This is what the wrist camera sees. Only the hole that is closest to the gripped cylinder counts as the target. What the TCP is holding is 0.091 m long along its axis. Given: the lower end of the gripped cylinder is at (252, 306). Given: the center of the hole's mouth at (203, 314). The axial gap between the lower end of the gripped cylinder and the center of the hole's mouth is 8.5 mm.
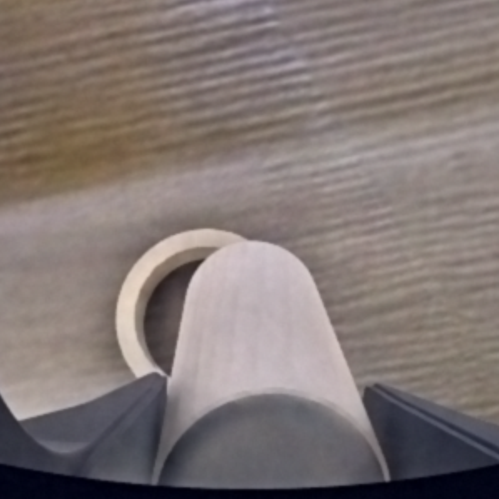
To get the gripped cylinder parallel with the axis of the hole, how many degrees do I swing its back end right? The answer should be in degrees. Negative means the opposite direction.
-3
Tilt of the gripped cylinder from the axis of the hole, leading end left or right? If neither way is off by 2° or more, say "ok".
Left
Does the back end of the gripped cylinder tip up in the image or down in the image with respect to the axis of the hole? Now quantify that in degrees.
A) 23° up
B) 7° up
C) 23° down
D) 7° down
C
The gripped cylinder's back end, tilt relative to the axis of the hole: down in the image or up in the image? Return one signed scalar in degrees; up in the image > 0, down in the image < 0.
-23
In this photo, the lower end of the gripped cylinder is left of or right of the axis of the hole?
Right
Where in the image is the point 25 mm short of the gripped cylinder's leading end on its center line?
(255, 341)
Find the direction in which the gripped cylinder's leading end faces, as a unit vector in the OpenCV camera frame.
[-0.03, -0.10, 0.99]
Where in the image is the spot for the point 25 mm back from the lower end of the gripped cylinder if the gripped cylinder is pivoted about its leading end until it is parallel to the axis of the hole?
(249, 289)
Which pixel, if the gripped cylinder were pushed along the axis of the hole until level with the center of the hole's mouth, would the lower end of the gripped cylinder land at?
(252, 311)
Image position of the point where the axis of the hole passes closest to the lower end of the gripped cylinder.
(201, 309)
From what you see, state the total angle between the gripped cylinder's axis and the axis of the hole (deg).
24
